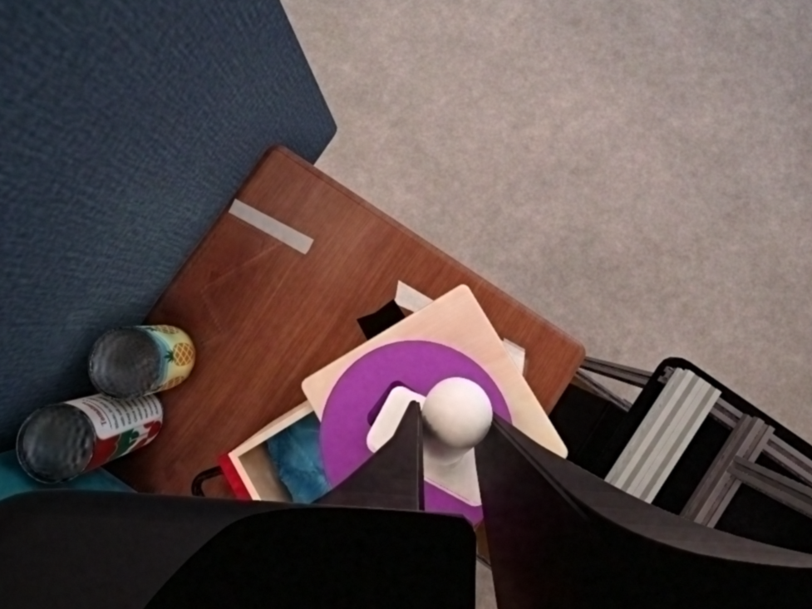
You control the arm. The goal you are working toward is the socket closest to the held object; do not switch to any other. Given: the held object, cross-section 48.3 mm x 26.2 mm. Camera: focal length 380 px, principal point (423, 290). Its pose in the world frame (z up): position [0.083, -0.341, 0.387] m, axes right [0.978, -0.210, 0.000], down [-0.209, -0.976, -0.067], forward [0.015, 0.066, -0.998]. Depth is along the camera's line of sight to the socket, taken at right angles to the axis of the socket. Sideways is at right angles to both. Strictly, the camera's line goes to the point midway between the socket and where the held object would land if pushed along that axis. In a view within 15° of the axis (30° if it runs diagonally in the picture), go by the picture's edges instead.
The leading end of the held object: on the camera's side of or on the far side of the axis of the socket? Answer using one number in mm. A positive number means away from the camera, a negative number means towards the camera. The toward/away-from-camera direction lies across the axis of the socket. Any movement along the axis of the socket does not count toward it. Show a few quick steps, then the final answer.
Leading end at (434, 444), socket at (419, 426)
Gap along the axis ≈ 41.3 mm
Pushed straight in, it lands at (420, 466)
Its miss has a component of 34.9 px towards the camera
Scale that way ≈ 2.1 px/mm
Offset = 34.9 / 2.1 = 16.6 mm
Final answer: -16.6
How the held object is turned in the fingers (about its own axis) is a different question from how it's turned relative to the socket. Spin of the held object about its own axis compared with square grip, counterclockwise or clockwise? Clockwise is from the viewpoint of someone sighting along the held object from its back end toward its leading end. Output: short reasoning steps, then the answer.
Across its leading end, its midline runs from (379, 415) to (492, 475)
Square in the fingers, that would run from (371, 439) to (495, 449)
So it's rolled about 22° clockwise
Final answer: clockwise
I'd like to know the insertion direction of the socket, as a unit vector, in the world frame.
[-0.24, -0.49, -0.84]
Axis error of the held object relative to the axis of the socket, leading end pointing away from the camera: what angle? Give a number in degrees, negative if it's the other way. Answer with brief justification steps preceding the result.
If it were straight, the held object would be seen about 17° from end-on
It's seen about 14° from end-on
Its back end leans 17 - 14 = 3° towards the camera, so its leading end points away from the camera
Final answer: 3
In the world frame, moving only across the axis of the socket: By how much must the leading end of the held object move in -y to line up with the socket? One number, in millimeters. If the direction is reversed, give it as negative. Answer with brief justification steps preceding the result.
Move right ≈ -9.1 mm, along [0.77, -0.62, 0.14]
Move away from the camera ≈ 16.6 mm, along [0.59, 0.61, -0.52]
y: -9.1 × -0.62 + 16.6 × 0.61 = 15.8 mm
Final answer: -15.8
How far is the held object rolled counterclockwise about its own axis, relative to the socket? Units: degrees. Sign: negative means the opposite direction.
8
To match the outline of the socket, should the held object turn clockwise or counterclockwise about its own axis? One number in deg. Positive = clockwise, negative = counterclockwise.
8
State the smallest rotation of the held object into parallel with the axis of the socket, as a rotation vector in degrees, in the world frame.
[-3, 1, 0]
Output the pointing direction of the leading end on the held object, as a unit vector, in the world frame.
[-0.22, -0.45, -0.87]
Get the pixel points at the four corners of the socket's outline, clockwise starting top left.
(395, 377), (475, 431), (448, 482), (363, 420)
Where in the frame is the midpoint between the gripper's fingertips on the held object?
(444, 411)
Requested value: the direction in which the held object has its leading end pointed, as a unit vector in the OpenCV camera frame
[-0.12, 0.54, 0.83]
